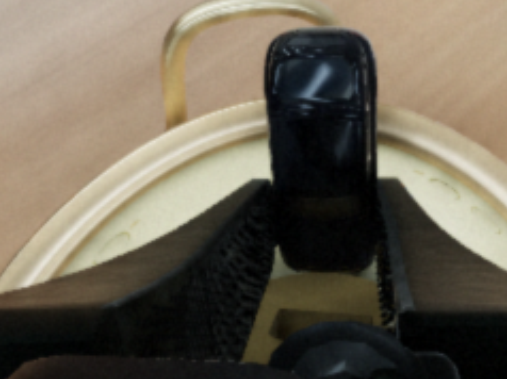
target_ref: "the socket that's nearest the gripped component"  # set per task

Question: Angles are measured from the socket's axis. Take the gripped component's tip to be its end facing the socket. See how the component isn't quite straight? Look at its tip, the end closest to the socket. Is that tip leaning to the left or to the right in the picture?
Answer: Right
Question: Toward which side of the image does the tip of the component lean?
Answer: Right
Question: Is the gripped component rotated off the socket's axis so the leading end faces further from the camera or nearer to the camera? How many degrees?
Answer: Further, 11.2°
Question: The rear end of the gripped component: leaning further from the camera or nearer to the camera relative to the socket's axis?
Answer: Nearer
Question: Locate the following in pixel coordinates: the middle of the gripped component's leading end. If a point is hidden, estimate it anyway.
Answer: [330, 267]
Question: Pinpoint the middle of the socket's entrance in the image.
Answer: [323, 327]
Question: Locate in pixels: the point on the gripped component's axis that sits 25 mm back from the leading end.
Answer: [327, 188]
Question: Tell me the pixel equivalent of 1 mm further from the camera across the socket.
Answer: 2.2
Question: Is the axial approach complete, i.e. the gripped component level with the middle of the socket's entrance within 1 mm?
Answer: No
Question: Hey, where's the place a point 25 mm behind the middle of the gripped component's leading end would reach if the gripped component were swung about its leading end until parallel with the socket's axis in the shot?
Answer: [337, 181]
